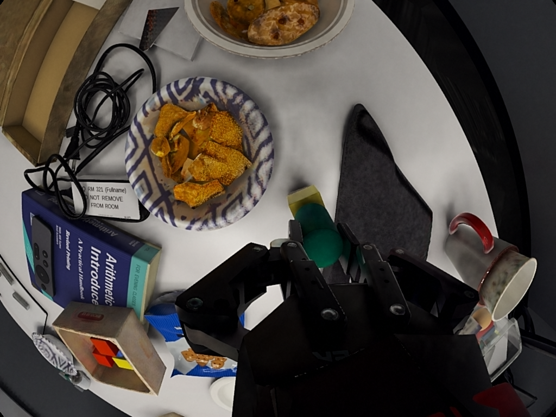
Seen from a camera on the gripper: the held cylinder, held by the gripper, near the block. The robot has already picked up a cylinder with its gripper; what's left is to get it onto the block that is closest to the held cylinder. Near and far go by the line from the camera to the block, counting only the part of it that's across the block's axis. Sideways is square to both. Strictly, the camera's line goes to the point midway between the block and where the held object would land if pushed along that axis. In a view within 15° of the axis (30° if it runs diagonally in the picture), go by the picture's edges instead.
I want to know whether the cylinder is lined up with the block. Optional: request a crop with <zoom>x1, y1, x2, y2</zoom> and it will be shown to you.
<zoom>260, 170, 370, 280</zoom>
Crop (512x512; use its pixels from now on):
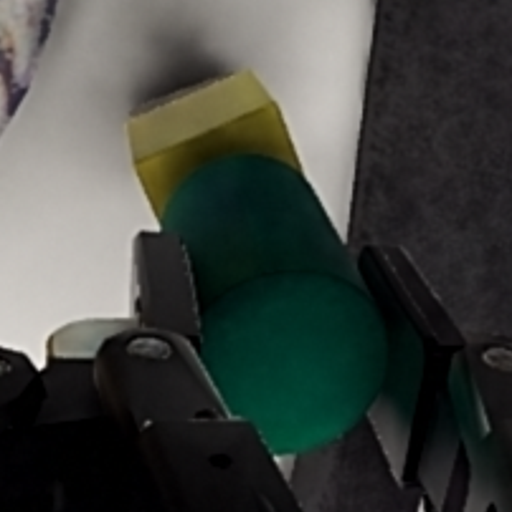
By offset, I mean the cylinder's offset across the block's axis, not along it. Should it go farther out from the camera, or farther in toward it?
Farther in toward the camera, 3.4 mm.
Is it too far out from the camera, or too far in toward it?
Too far out from the camera, 3.4 mm.
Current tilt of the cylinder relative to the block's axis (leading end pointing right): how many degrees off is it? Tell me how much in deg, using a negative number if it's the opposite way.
4
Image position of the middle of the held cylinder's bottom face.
(241, 229)
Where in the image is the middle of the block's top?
(232, 199)
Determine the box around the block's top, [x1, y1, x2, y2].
[131, 100, 327, 293]
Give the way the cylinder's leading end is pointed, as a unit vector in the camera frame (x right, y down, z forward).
[0.01, -0.33, 0.94]
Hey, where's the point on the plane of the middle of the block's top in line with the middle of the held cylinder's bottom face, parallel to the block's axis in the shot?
(234, 216)
